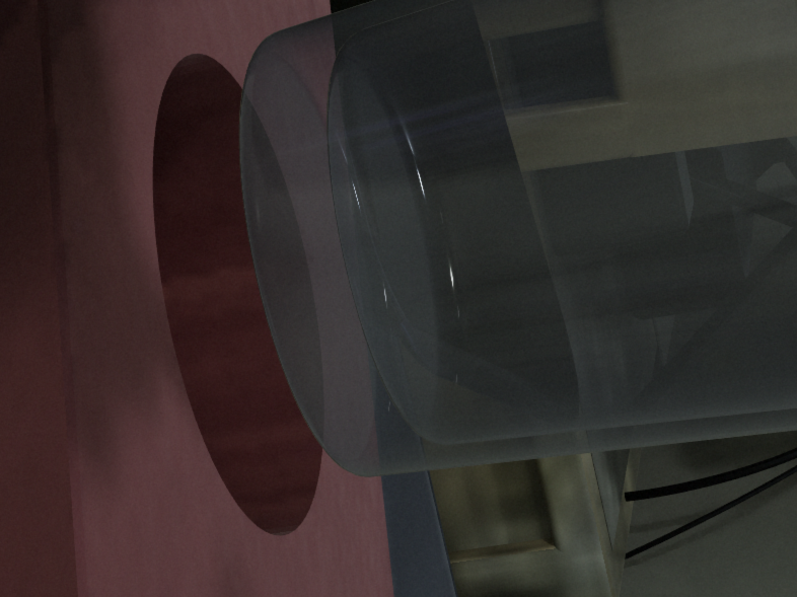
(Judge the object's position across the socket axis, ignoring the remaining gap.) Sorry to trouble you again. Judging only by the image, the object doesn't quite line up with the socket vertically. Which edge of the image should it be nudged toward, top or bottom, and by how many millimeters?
Bottom, 3.3 mm
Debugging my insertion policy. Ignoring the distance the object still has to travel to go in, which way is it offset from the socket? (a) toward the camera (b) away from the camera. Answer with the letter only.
b
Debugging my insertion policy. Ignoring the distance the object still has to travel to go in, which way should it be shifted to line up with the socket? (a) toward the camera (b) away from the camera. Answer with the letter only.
a
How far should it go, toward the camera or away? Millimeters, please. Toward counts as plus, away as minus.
+6.6 mm
